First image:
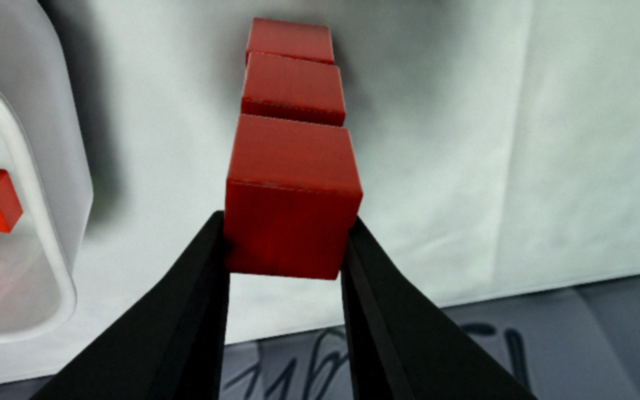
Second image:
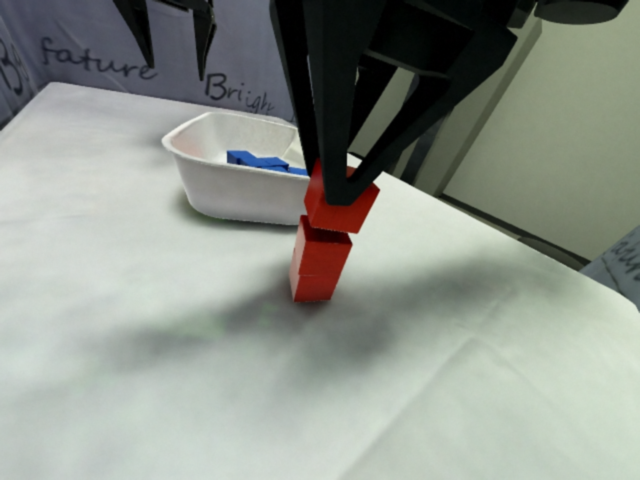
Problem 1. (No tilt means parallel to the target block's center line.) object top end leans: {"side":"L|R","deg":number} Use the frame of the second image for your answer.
{"side":"R","deg":5}
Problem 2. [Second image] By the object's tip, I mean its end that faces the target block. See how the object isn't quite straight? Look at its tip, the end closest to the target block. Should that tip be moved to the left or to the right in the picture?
Right
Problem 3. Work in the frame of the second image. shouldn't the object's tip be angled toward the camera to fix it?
no
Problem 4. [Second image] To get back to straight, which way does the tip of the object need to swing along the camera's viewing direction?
Away from the camera
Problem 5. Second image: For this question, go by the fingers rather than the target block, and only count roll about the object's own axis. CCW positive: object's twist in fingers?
-8°
